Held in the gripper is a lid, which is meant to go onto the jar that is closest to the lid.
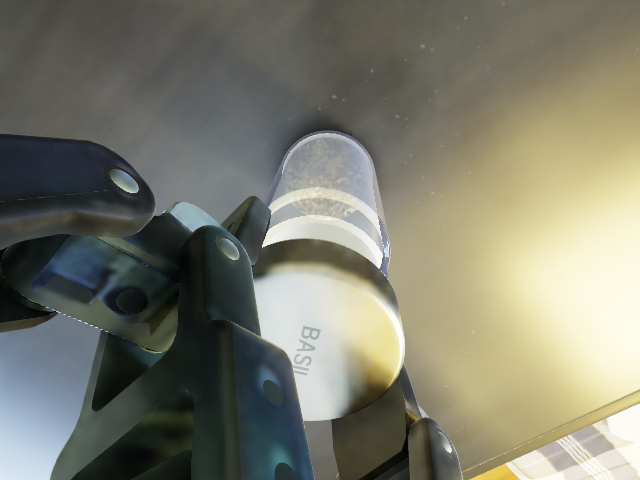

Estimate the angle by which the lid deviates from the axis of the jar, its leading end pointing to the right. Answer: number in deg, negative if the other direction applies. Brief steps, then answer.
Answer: Leading end at (309, 316)
10 mm back along its center line: (305, 342)
If it were straight, that would be at (305, 343)
The difference has a component of 0.1 px to the left
At about 4.33 px/mm, that's 0.1 / 4.33 = 0.0 mm
Its rear end leans asin(0.0 / 10) = 0° that way
So: 0

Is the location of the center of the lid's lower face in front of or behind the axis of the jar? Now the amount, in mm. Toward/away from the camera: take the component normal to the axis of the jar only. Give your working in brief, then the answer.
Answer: Leading end at (309, 316), jar at (318, 258)
Gap along the axis ≈ 25.6 mm
Pushed straight on, it lands at (315, 263)
Its miss has a component of 5.9 px away from the viewer
Scale that way ≈ 2.81 px/mm
Offset = 5.9 / 2.81 = 2.1 mm
So: Behind, 2.1 mm

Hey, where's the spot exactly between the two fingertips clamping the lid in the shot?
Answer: (305, 281)

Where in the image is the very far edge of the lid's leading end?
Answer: (301, 380)

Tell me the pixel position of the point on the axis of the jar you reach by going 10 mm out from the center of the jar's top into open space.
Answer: (316, 275)

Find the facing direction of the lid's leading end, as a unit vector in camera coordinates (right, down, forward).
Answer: [0.05, -0.46, 0.89]
